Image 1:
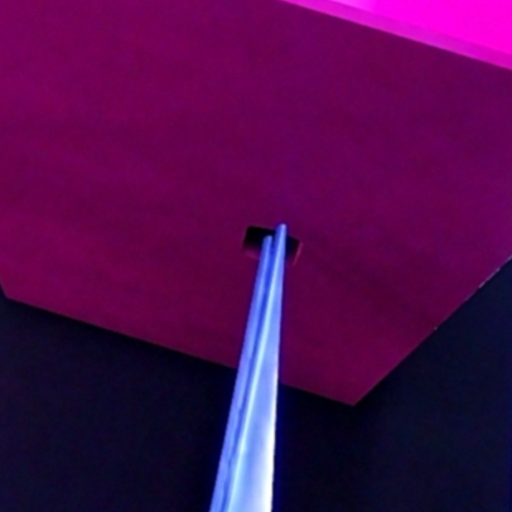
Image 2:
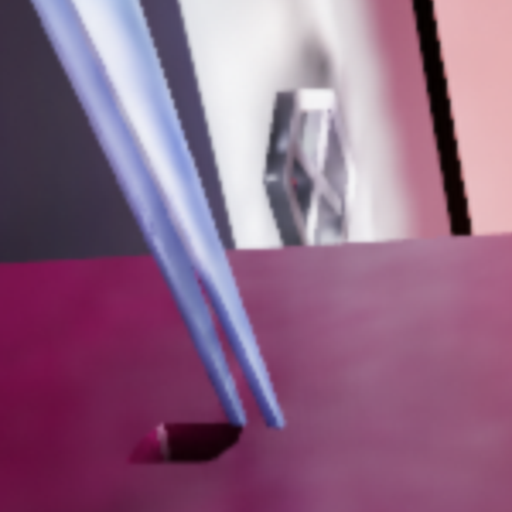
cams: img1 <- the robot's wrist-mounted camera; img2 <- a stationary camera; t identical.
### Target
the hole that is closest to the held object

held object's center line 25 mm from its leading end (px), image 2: (126, 93)
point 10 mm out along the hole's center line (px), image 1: (246, 333)
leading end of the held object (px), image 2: (258, 424)
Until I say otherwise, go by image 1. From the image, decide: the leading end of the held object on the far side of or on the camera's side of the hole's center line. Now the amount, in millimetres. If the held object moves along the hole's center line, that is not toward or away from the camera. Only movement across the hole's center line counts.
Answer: camera's side, 6 mm
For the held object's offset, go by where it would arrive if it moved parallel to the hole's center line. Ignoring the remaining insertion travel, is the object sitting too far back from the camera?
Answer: No.
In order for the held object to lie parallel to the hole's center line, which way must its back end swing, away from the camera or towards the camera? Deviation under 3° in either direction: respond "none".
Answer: towards
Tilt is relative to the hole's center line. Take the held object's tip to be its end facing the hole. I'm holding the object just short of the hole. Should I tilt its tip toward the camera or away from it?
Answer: Away from the camera.
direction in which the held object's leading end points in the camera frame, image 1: [0.13, -0.89, 0.45]
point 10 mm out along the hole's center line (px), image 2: (155, 309)
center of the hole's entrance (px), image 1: (271, 247)
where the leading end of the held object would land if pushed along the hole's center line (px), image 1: (278, 222)
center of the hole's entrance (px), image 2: (187, 442)
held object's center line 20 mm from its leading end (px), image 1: (249, 444)
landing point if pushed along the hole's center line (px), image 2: (261, 440)
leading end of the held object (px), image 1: (275, 232)
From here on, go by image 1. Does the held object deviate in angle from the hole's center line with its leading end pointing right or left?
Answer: left
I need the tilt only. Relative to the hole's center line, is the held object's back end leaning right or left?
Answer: right
